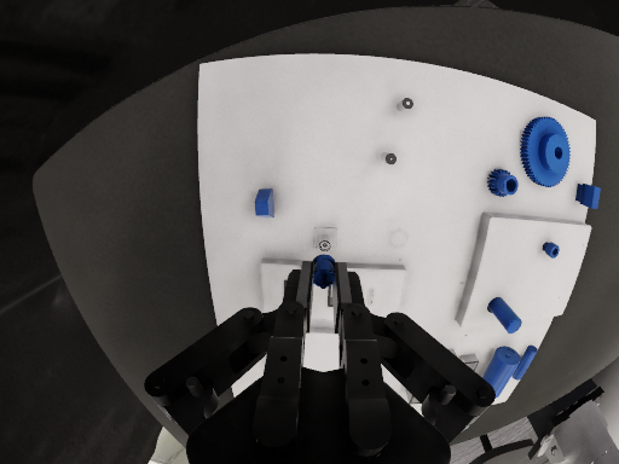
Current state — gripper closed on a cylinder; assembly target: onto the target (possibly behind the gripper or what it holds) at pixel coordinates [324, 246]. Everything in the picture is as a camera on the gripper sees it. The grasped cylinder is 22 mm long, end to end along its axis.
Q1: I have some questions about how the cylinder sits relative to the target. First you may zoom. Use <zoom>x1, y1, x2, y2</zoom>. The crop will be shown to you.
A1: <zoom>270, 200, 400, 330</zoom>
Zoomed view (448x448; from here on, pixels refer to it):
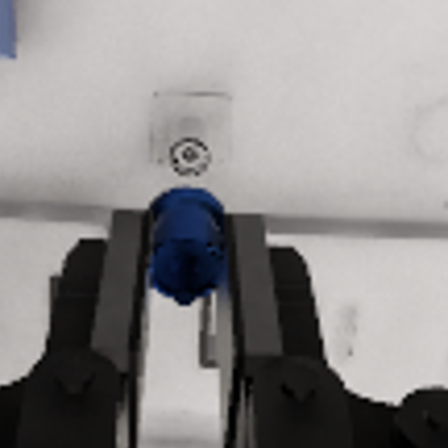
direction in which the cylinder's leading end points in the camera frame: [0.05, -0.46, 0.88]
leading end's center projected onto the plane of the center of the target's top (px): (189, 158)
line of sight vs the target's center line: 21°
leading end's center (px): (185, 218)
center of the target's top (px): (189, 158)
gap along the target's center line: 29.5 mm

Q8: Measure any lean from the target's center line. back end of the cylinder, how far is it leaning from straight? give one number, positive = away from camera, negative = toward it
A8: +10°

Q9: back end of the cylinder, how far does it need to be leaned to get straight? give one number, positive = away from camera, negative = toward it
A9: -10°
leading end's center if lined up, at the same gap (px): (185, 218)
